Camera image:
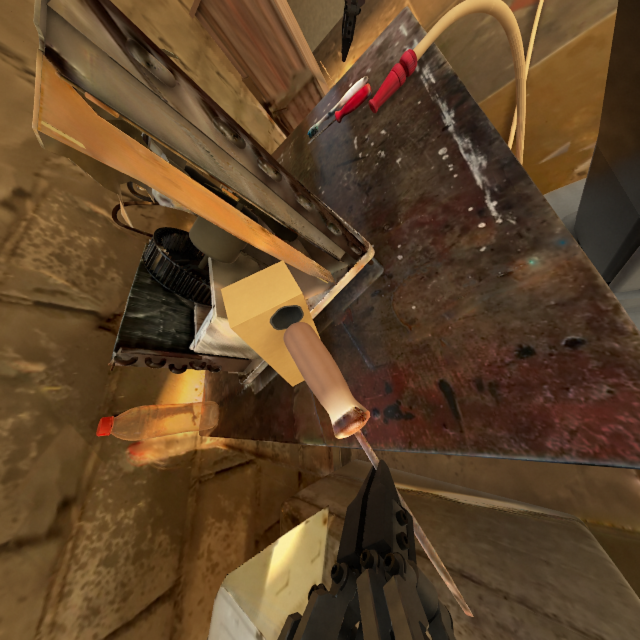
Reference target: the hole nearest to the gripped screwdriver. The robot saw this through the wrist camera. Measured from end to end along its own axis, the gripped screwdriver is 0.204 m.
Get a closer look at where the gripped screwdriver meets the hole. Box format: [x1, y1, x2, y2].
[230, 250, 400, 420]
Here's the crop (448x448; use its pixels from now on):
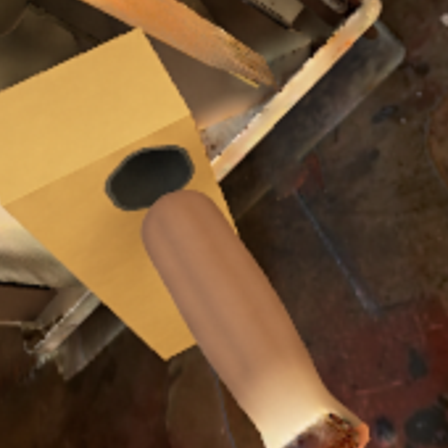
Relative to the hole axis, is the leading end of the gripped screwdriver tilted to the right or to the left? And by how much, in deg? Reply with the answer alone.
5° left
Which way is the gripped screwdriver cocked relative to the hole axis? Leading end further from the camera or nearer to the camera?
Nearer
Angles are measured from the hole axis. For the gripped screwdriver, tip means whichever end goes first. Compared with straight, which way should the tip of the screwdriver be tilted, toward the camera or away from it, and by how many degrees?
Away from the camera, 6°
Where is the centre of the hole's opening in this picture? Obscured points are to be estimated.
(151, 179)
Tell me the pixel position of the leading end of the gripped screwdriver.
(169, 207)
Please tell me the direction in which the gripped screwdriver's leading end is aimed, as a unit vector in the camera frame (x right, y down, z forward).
[-0.52, -0.72, 0.47]
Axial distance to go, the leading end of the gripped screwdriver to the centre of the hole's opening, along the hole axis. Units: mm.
16 mm
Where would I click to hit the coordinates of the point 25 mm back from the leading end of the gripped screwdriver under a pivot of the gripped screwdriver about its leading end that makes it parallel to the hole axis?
(194, 259)
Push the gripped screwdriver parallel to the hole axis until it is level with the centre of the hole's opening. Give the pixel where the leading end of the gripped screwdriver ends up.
(154, 176)
